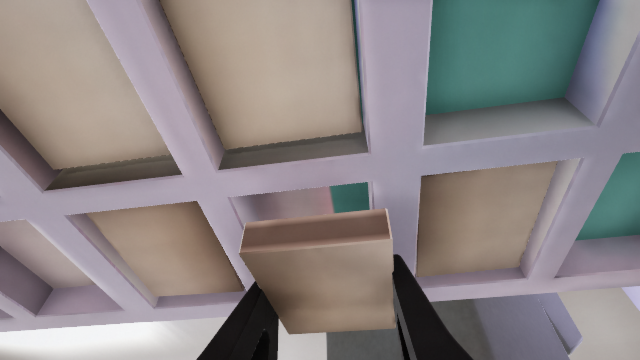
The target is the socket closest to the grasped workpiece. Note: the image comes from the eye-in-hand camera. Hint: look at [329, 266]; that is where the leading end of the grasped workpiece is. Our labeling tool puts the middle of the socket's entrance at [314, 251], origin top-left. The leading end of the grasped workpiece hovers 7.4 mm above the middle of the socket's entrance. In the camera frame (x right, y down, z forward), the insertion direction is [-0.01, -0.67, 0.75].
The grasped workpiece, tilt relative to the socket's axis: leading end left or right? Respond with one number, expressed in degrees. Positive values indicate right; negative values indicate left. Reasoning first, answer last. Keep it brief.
Leading end at [329, 266]
10 mm back along its center line: [329, 297]
If it were straight, that would be at [330, 296]
The difference has a component of 0.6 px left
At about 3.44 px/mm, that's 0.6 / 3.44 = 0.2 mm
Its rear end leans asin(0.2 / 10) = 1° that way, so its leading end points right
=> 1
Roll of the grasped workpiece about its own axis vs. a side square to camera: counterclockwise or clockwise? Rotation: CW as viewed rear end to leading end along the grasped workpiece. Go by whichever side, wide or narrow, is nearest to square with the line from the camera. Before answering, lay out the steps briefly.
Across its leading end, its midline runs from [271, 271] to [390, 261]
Square to the camera, that would run from [269, 267] to [389, 266]
So it's rolled about 8° counterclockwise
=> Counterclockwise
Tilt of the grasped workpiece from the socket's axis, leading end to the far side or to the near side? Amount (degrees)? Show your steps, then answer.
If it were straight, the grasped workpiece would be seen about 56° from end-on
It's seen about 60° from end-on
Its rear end leans 60 - 56 = 4° to the far side, so its leading end points to the near side
=> Near side, 4 degrees
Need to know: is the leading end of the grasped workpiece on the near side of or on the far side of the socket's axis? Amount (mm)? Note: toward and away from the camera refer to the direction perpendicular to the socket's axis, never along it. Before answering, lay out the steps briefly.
Leading end at [329, 266], socket at [314, 251]
Gap along the axis ≈ 7.4 mm
Pushed straight in, it lands at [328, 247]
Its miss has a component of 3.3 px to the near side
Scale that way ≈ 1.85 px/mm
Offset = 3.3 / 1.85 = 1.8 mm
=> Near side, 1.8 mm
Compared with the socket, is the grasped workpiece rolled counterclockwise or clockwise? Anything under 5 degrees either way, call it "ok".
ok
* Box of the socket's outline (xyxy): [228, 181, 378, 299]
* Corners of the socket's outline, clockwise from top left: [228, 197], [371, 181], [378, 290], [275, 299]
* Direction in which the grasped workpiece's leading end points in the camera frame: [0.01, -0.71, 0.71]
